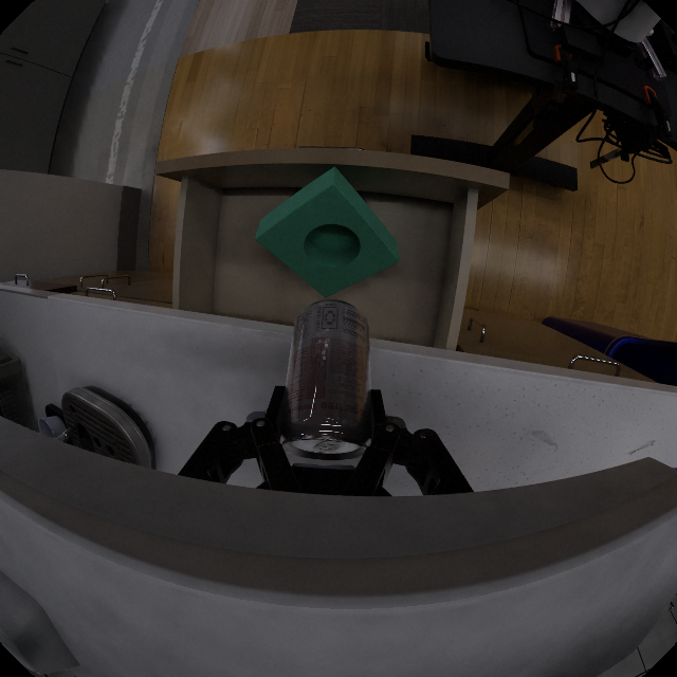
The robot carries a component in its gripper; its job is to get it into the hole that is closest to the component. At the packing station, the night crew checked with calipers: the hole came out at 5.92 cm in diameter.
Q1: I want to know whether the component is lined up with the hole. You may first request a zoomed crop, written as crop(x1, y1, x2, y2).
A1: crop(180, 140, 580, 540)
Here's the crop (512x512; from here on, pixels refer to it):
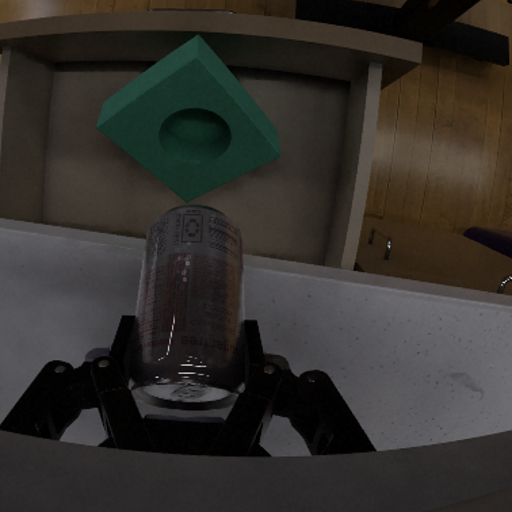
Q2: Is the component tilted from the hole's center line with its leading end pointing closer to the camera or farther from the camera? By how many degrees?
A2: farther, 1 degree
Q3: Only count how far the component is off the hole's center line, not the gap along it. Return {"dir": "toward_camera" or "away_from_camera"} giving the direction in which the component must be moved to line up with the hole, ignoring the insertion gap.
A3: {"dir": "away_from_camera"}
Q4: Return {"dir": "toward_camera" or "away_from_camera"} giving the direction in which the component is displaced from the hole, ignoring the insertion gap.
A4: {"dir": "toward_camera"}
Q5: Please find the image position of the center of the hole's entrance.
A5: (194, 137)
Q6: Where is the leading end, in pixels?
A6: (195, 229)
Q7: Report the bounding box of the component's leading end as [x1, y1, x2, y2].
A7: [156, 203, 233, 251]
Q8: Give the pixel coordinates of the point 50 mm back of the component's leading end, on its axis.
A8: (191, 301)
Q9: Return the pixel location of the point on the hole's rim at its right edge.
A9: (231, 139)
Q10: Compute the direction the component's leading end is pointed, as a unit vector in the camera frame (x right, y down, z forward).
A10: [0.03, -0.82, 0.57]
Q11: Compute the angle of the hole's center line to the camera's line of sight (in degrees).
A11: 39 degrees
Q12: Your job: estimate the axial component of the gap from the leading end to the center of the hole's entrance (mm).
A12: 106.1 mm
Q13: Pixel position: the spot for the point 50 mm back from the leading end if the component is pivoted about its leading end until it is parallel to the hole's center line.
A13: (192, 301)
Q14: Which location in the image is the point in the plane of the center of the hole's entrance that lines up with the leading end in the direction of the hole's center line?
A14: (199, 123)
